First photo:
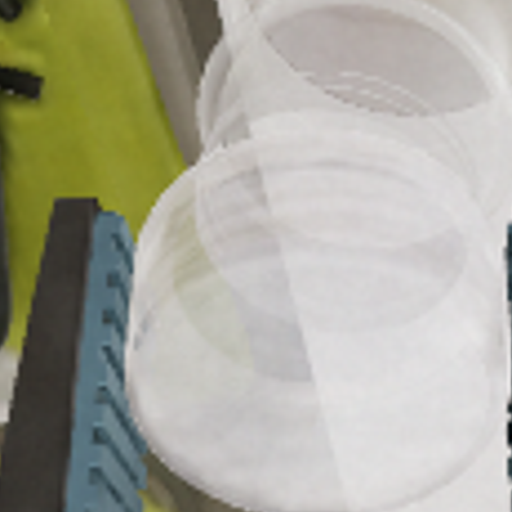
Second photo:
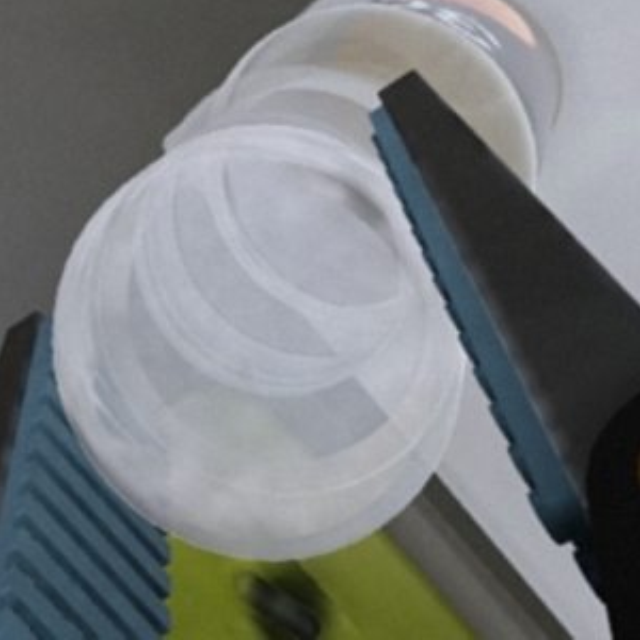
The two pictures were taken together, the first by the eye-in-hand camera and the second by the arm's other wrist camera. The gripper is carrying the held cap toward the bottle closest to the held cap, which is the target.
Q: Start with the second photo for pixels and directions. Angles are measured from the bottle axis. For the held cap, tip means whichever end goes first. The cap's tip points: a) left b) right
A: a
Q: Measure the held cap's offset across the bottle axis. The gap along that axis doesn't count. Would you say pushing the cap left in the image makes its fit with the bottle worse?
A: No
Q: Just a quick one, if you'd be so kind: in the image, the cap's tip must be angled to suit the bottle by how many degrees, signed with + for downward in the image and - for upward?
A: -7°
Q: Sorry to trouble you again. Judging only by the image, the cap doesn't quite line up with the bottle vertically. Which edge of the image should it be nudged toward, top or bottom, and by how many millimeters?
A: Top, 4.5 mm
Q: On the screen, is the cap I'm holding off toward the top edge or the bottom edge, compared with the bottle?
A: bottom
